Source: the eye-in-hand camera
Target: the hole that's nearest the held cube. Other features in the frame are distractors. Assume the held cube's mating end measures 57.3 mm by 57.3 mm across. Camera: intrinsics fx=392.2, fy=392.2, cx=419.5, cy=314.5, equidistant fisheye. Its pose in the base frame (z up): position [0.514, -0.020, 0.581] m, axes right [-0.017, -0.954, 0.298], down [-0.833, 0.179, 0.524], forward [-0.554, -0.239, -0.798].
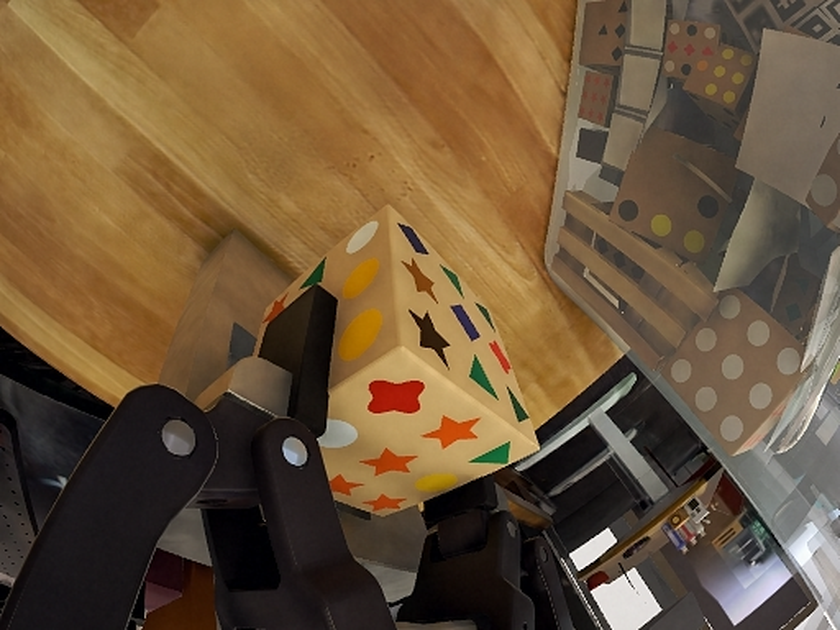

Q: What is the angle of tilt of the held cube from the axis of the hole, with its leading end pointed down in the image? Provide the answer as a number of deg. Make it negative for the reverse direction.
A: -4

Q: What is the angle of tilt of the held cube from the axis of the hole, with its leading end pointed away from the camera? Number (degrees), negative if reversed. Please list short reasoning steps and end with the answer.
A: If it were straight, the held cube would be seen about 63° from end-on
It's seen about 49° from end-on
Its tail end leans 63 - 49 = 14° towards the camera, so its leading end points away from the camera
So: 14

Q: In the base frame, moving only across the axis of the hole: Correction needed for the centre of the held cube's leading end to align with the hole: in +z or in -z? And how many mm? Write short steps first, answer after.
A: Move down in the image ≈ -2.6 mm, along [-0.65, -0.44, 0.62]
Move away from the camera ≈ 4.3 mm, along [-0.51, -0.35, -0.78]
z: -2.6 × 0.62 + 4.3 × -0.78 = -5.0 mm
So: -z, 5.0 mm

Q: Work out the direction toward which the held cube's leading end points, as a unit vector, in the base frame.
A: [-0.62, 0.75, -0.23]

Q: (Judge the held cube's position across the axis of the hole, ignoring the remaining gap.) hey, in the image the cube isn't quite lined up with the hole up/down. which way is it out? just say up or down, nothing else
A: down

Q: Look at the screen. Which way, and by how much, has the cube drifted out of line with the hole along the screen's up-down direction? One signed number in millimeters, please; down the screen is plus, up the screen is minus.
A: +2.6 mm

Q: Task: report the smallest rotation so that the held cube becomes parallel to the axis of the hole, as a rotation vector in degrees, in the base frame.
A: [11, 7, -5]

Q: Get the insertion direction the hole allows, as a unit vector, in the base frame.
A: [-0.56, 0.83, 0.00]

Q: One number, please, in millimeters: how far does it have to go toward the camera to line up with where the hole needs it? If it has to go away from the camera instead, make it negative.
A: -4.3 mm

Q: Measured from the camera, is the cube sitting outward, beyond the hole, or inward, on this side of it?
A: Inward

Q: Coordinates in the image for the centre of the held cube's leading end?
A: (318, 414)

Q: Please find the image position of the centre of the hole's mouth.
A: (297, 421)

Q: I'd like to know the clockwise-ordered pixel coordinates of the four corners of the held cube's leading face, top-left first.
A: (263, 310), (375, 386), (382, 518), (227, 457)

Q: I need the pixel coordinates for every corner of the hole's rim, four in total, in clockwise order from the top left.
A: (233, 320), (342, 401), (373, 522), (217, 454)

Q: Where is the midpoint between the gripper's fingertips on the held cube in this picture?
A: (384, 360)

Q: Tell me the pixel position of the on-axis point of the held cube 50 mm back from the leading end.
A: (442, 337)

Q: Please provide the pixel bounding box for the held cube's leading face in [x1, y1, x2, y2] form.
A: [227, 310, 382, 518]

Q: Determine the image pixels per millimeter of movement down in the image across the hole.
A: 2.9

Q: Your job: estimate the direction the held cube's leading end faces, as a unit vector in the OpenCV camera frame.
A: [-0.78, 0.53, 0.34]

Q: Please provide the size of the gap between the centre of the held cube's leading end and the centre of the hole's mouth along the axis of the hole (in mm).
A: 10.4 mm

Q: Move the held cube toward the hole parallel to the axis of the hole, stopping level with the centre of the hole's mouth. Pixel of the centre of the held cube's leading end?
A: (296, 431)
